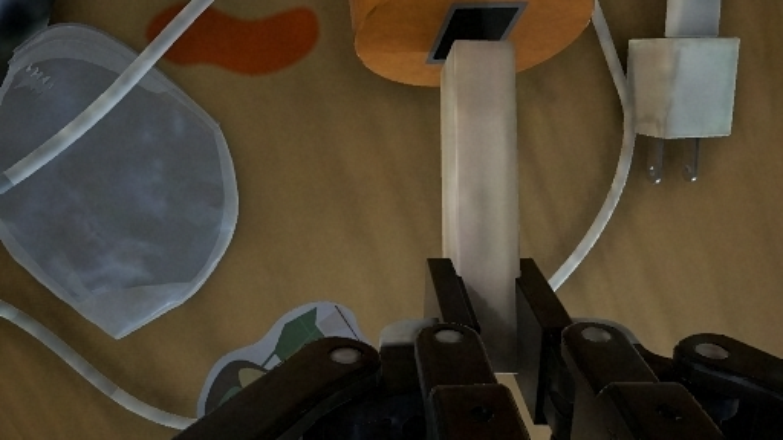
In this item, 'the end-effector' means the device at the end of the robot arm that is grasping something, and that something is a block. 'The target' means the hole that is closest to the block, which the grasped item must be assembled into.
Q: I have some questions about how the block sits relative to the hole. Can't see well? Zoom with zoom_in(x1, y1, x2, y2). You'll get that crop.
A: zoom_in(300, 0, 740, 440)
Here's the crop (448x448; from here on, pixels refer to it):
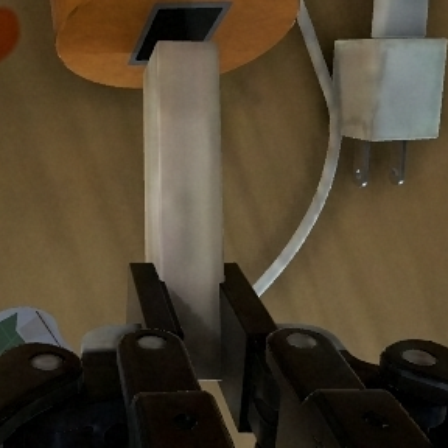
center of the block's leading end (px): (178,58)
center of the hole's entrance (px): (176,35)
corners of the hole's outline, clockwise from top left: (158,8), (223,7), (192,58), (134,60)
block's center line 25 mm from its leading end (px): (180,160)
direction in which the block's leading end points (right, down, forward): [-0.01, -0.99, 0.11]
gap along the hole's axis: 7.7 mm
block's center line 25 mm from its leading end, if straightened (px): (194,155)
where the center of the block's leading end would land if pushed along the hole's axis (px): (173,29)
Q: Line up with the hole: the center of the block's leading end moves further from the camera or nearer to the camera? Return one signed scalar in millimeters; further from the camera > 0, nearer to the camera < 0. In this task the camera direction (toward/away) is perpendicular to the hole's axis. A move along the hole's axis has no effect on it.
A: 3.5
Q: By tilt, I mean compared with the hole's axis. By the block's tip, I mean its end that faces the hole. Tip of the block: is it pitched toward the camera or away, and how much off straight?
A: Toward, 7°
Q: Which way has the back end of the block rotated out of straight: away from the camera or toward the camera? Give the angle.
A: Away from the camera, 7°
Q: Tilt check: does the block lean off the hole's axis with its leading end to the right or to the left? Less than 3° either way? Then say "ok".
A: right
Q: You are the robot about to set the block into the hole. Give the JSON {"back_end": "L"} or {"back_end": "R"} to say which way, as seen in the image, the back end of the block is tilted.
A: {"back_end": "L"}
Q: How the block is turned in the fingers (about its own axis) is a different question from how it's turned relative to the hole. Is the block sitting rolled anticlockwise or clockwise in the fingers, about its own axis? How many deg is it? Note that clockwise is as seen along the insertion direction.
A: 1° clockwise
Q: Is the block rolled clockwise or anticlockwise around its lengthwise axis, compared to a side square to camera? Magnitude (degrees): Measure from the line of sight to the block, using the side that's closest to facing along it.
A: 11° clockwise
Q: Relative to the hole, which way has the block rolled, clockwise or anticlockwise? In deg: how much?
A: 6° anticlockwise
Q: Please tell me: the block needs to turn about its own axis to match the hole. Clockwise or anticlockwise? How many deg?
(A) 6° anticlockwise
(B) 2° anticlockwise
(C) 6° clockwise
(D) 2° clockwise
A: C
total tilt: 10°
